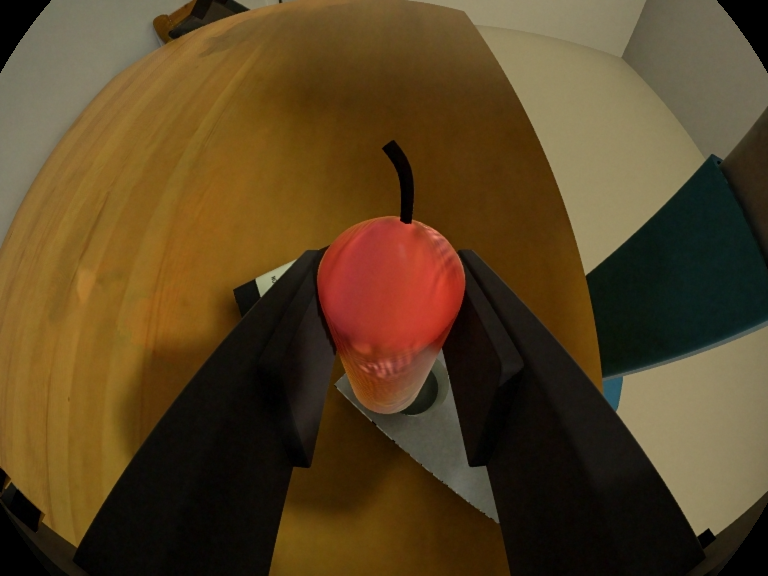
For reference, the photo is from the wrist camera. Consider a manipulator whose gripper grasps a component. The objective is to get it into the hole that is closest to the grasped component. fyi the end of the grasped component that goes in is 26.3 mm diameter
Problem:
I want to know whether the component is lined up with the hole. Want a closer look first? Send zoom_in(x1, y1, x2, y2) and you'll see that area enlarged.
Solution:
zoom_in(250, 230, 500, 480)
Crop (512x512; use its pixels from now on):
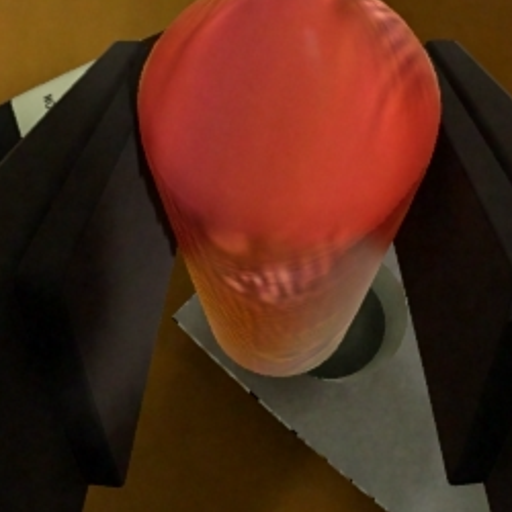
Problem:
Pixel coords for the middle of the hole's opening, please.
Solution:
(340, 314)
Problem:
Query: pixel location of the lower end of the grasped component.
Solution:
(279, 308)
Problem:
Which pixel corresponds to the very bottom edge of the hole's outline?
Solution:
(341, 382)
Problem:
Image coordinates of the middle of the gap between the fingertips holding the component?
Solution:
(285, 134)
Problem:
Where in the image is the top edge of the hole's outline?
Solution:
(338, 246)
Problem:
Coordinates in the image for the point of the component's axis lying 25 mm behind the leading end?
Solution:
(279, 265)
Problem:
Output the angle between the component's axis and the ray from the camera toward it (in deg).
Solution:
15.1
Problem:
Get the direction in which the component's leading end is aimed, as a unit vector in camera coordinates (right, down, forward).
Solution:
[0.00, 0.54, 0.84]
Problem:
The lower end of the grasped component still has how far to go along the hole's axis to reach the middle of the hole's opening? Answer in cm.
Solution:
Hard to tell when looking along the axis: roughly 0.00 to 1.00 cm. A side view would settle it.
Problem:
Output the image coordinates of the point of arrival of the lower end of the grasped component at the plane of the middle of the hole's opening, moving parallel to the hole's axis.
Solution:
(279, 311)
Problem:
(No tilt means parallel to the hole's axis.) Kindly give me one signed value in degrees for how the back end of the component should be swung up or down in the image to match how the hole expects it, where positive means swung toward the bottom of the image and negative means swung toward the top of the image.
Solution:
+9.9°
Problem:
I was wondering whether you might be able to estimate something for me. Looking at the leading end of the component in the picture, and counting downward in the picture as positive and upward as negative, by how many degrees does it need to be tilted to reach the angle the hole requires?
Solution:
-9.9°
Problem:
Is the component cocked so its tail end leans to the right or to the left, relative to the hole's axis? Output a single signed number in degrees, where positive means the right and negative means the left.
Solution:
0.5
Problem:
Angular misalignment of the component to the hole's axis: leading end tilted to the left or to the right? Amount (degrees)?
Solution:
0.5° left
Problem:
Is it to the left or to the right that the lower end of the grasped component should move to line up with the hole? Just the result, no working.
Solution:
right
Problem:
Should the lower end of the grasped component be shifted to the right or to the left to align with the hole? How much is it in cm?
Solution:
1.19 cm right
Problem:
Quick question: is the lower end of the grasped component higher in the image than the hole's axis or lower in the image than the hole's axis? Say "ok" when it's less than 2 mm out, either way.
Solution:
ok
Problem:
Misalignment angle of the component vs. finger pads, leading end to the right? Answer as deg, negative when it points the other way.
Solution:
-0.5
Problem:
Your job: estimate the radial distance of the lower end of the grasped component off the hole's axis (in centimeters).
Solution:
1.19
